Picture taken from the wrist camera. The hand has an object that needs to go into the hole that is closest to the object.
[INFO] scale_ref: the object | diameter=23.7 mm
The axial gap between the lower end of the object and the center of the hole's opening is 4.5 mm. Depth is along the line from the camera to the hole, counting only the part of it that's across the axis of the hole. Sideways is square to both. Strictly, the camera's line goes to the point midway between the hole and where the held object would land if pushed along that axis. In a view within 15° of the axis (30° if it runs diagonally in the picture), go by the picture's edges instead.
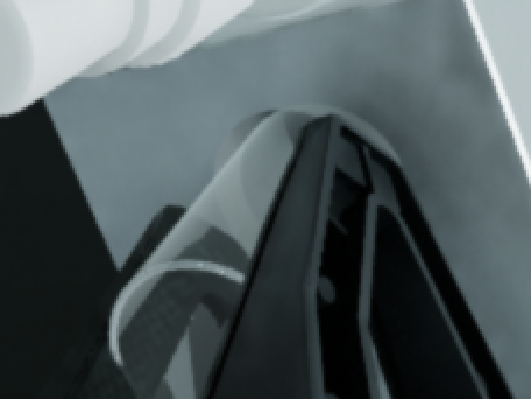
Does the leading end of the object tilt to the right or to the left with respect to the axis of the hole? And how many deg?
3.0 degrees left
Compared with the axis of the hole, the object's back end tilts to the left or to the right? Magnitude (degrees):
3.0 degrees right
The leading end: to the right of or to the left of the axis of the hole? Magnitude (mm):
1.5 mm right
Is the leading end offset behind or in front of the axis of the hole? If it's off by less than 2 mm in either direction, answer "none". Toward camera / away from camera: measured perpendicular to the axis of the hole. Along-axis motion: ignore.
in front
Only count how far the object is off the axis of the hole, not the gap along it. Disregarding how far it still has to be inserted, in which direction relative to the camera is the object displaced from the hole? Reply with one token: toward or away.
toward
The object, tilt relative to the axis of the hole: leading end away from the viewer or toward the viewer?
away
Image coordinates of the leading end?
(322, 185)
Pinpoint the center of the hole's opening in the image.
(298, 196)
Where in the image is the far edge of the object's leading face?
(276, 241)
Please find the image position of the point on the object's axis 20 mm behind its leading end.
(272, 260)
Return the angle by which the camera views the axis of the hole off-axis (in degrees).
38.4
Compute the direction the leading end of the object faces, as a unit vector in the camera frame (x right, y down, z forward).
[0.30, -0.29, 0.91]
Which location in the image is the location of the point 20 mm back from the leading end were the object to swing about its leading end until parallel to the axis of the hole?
(259, 263)
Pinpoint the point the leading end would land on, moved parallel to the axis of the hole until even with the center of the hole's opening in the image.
(334, 169)
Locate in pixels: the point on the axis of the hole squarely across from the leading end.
(285, 212)
